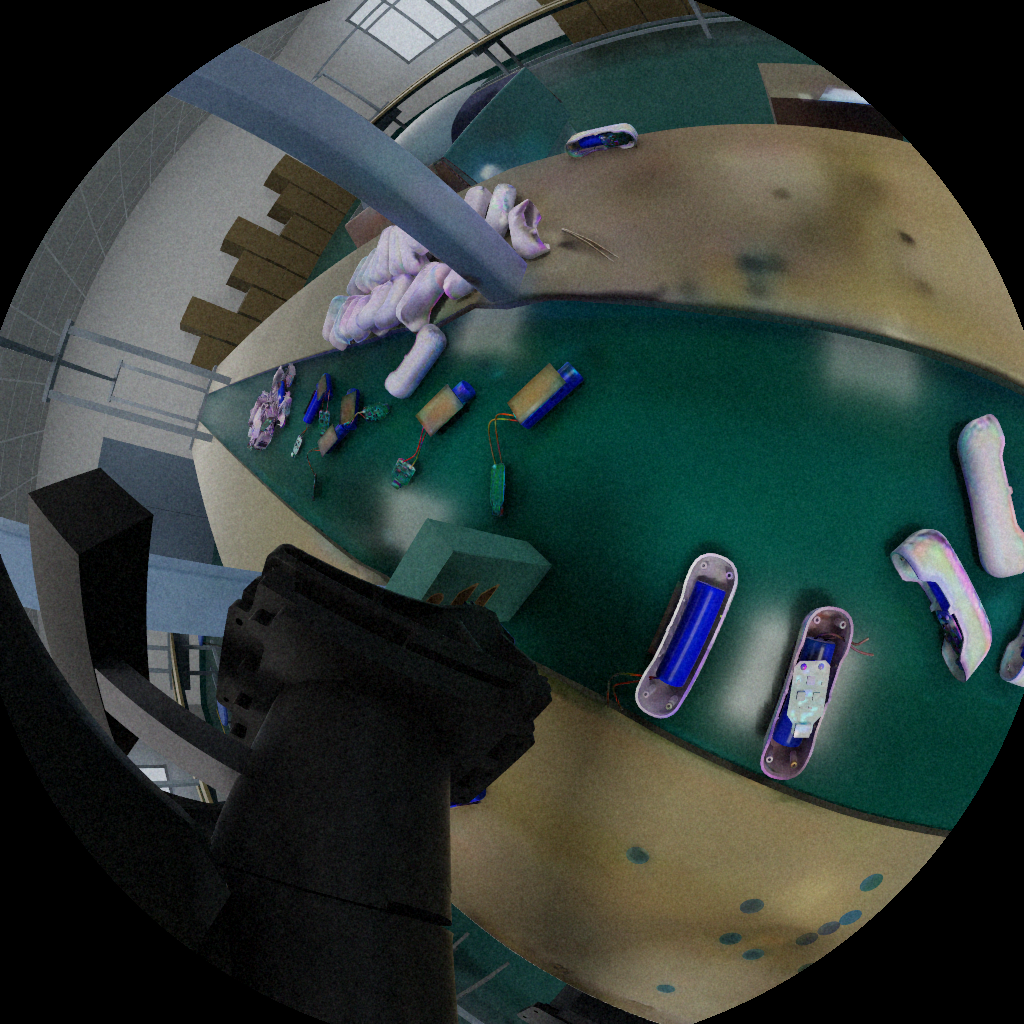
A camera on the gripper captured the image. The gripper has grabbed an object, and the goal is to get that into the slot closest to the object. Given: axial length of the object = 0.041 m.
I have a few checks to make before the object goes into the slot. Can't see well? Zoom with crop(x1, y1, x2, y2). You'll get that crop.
crop(430, 540, 530, 640)
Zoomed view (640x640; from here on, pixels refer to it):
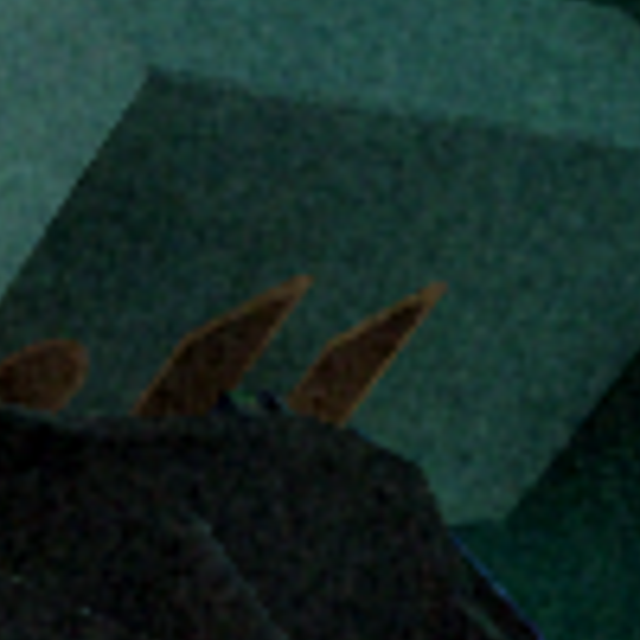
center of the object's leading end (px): x=216, y=428
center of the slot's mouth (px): x=189, y=391
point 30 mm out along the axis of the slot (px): x=379, y=633
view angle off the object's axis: 57°
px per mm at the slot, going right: 10.9
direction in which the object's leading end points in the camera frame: [-0.60, -0.51, 0.62]
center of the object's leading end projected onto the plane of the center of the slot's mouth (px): x=188, y=392
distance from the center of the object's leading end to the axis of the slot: 0.1 mm
